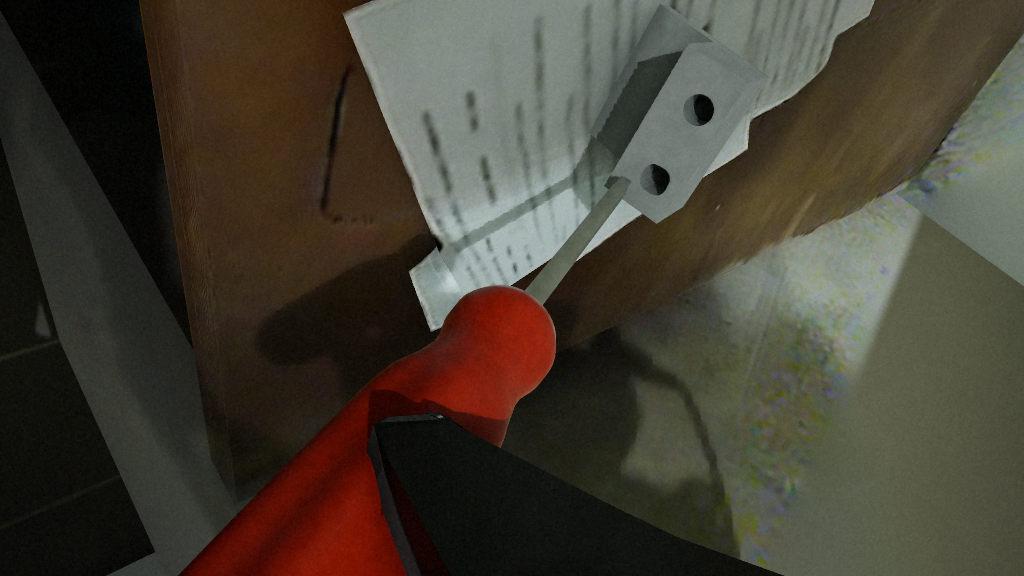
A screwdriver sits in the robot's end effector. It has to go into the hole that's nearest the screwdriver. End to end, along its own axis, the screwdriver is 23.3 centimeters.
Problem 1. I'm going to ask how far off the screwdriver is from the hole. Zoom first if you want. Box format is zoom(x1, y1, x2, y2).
zoom(590, 120, 710, 240)
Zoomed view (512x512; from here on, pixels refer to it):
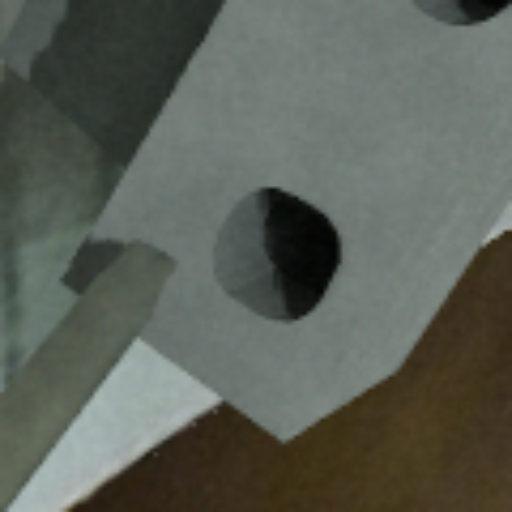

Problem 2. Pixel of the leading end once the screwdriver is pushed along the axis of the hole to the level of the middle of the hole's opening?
[177, 245]

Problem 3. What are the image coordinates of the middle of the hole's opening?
[275, 255]

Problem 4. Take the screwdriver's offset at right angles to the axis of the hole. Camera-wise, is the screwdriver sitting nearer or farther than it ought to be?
farther

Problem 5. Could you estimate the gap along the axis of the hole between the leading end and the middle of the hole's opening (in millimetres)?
4

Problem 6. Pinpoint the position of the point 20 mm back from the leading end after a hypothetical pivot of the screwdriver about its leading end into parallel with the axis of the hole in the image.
[66, 295]

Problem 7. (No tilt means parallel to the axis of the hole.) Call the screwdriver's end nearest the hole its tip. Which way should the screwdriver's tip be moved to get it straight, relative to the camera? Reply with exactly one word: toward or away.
toward

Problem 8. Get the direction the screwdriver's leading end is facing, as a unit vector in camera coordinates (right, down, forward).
[0.35, -0.40, 0.85]

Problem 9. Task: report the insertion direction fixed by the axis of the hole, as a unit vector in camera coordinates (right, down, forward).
[0.50, -0.29, 0.82]

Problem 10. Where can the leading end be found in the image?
[158, 253]

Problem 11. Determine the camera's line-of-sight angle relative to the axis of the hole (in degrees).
22
